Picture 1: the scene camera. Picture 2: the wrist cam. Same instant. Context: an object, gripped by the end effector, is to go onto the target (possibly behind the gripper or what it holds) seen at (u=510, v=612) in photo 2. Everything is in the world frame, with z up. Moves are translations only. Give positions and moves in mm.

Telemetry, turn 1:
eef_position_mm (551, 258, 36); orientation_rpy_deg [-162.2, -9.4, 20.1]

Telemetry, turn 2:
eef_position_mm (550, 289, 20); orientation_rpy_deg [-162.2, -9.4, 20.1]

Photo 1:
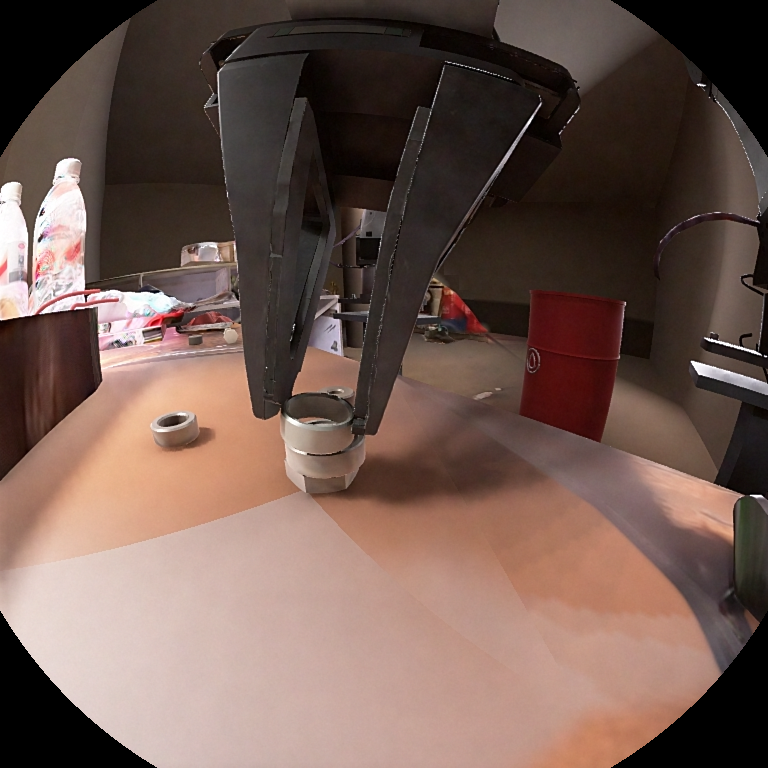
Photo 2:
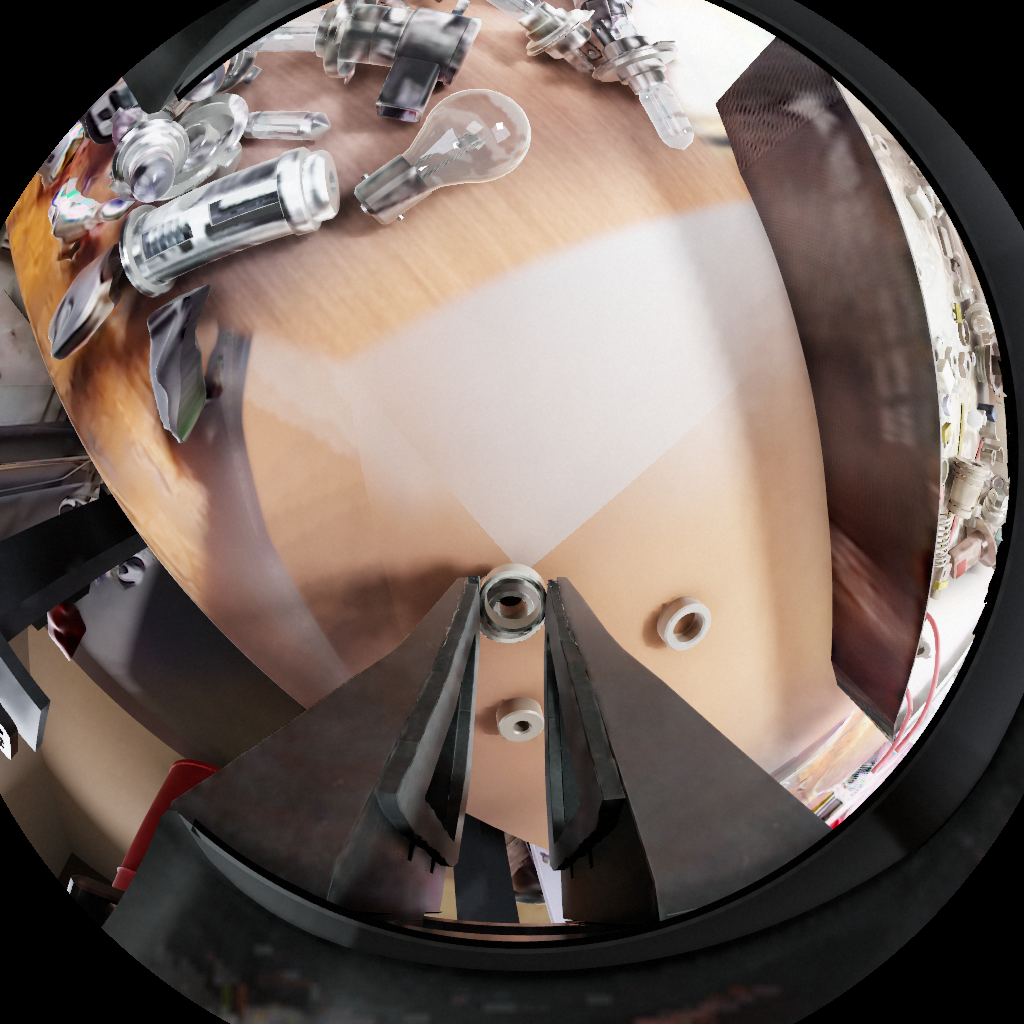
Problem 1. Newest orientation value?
[-162.2, -9.4, 20.1]

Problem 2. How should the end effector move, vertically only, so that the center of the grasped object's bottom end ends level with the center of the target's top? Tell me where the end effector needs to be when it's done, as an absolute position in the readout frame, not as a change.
(550, 289, 16)

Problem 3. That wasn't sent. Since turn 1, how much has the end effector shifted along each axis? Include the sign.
(-1, 31, -16)
